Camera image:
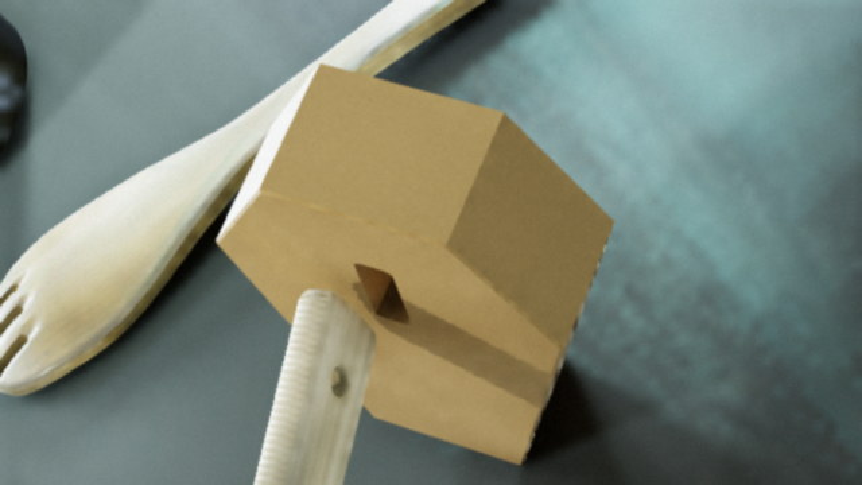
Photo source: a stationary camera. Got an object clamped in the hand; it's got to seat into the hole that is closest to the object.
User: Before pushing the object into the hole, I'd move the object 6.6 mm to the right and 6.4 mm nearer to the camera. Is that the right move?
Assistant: Not yet. Swing the object's tail end 9° to the left, pivoting on its leading end. Turn it 13° clockwise, as seen from its tail end. Then make that move, and guide it straight in.

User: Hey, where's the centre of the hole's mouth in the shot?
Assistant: (383, 295)

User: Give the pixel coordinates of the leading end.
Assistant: (342, 306)

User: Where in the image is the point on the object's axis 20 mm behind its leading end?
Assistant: (318, 397)

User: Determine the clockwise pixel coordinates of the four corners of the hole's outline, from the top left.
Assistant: (352, 261), (391, 273), (413, 326), (376, 315)

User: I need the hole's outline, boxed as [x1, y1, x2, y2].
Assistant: [352, 261, 413, 326]

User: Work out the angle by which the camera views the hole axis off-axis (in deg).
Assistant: 70

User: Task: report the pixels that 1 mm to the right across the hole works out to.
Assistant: 4.9

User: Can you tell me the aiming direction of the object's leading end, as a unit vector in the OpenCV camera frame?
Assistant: [0.23, -0.90, 0.38]

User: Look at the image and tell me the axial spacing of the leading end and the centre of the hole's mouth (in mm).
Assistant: 3.7

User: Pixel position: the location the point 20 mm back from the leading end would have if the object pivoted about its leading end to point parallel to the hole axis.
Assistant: (304, 392)

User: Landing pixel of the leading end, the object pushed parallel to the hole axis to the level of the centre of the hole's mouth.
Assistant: (349, 291)

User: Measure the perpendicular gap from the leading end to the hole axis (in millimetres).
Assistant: 9.2

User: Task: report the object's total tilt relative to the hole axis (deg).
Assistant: 9
